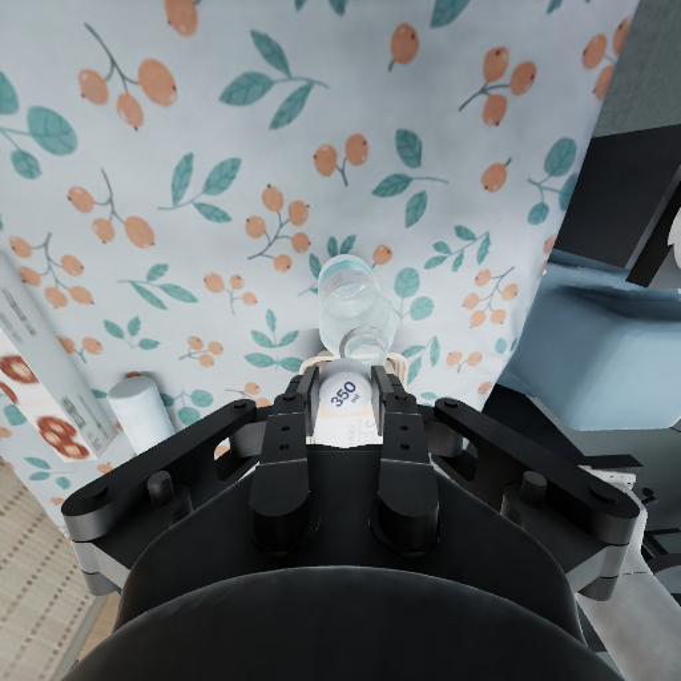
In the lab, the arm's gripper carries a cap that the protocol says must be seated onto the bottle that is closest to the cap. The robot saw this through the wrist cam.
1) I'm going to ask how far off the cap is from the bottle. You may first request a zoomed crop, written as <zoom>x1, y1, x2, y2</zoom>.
<zoom>270, 300, 410, 440</zoom>
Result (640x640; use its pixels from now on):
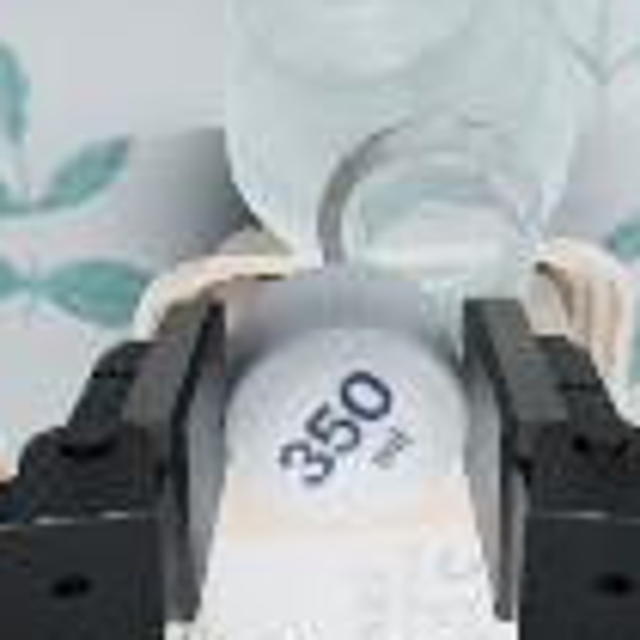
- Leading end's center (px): (340, 359)
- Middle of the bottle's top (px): (446, 279)
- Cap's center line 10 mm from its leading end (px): (345, 408)
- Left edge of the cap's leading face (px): (228, 379)
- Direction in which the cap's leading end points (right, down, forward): [-0.04, -0.48, 0.88]
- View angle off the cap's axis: 37°
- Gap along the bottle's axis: 8.2 mm
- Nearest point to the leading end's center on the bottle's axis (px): (456, 315)
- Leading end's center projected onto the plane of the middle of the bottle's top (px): (335, 321)
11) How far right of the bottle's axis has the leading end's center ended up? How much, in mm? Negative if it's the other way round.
-15.5
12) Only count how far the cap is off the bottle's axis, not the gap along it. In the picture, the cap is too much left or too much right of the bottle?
Too much left
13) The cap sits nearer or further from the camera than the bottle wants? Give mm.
Further, 3.2 mm.
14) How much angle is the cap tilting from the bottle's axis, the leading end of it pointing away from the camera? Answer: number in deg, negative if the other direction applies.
2
